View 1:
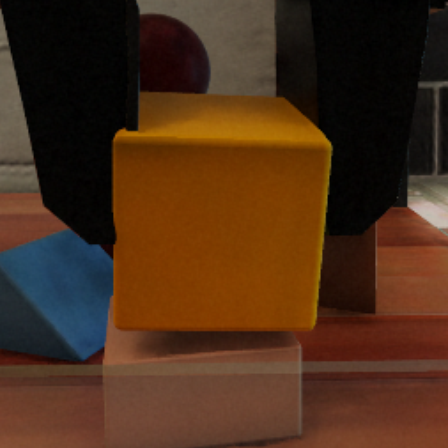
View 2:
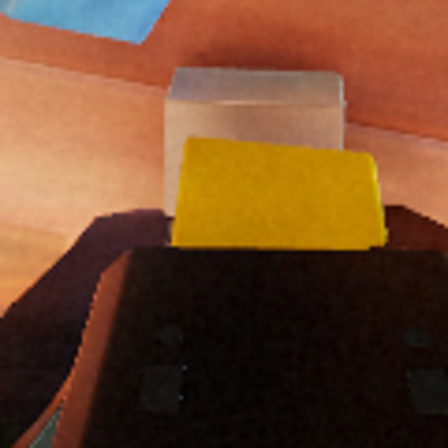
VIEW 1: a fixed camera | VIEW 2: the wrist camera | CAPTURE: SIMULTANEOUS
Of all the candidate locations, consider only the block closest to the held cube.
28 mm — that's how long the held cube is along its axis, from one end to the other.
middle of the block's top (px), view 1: (195, 317)
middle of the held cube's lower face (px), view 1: (213, 284)
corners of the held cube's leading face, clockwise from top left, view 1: (132, 245), (288, 247), (316, 334), (112, 334)
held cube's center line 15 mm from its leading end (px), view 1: (217, 196)
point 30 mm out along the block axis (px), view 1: (192, 133)
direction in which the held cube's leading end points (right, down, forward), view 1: [-0.06, 0.96, 0.27]
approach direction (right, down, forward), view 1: [0.01, 1.00, 0.09]
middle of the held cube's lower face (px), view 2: (268, 217)
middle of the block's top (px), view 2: (252, 187)
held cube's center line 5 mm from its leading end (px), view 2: (268, 240)
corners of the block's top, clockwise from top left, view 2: (163, 99), (346, 105), (338, 272), (161, 265)
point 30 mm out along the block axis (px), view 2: (243, 303)
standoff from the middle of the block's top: 5.8 mm
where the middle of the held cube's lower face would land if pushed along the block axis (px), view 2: (269, 197)
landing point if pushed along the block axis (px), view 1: (213, 319)
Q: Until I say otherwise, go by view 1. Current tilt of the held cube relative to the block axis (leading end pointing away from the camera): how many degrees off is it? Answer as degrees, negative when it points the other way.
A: 11
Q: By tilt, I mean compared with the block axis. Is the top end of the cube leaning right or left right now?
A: Right
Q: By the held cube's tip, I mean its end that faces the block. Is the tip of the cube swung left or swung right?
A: It's swung left.
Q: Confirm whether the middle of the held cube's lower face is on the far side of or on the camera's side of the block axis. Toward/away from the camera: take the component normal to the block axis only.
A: camera's side
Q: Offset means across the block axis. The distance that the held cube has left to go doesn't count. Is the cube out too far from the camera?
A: No
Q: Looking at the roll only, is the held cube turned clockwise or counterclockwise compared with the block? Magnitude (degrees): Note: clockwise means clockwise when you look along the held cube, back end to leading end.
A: 5° clockwise
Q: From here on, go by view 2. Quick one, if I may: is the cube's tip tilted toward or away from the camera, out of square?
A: Toward
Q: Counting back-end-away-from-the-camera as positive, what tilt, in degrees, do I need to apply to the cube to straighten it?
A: -11 degrees
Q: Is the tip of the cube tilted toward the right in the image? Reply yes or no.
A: no
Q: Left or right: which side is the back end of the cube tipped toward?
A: Right
